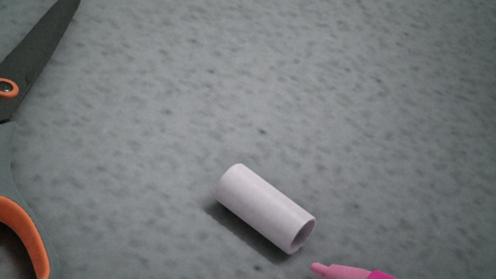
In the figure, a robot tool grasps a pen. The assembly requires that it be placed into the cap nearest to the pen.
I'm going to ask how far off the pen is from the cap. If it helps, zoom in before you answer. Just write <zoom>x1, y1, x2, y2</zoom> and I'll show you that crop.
<zoom>240, 149, 370, 279</zoom>
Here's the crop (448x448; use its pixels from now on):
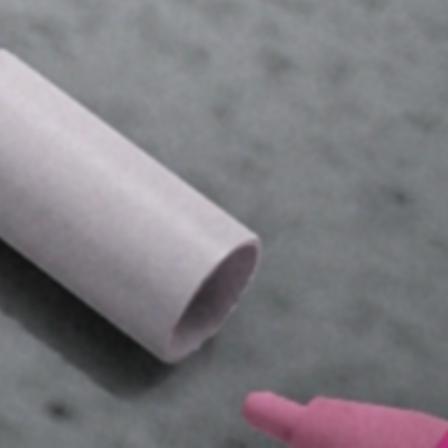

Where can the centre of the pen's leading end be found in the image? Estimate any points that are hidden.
(248, 404)

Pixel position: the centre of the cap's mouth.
(213, 301)

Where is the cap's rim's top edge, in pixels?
(255, 245)

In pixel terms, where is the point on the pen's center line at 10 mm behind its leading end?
(332, 441)

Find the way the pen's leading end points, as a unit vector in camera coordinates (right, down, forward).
[-0.83, -0.32, 0.44]

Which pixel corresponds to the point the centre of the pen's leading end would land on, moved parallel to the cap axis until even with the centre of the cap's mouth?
(173, 348)

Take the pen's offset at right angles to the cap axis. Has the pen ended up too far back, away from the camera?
No

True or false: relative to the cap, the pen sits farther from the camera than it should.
False

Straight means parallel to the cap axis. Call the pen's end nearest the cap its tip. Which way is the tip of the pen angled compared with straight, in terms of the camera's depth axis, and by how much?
Away from the camera, 7°

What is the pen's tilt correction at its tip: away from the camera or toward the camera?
The tip needs 7° toward the camera.

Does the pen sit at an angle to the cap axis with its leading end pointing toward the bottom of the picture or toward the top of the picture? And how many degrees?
13 degrees down

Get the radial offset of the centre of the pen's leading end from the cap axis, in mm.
6.5
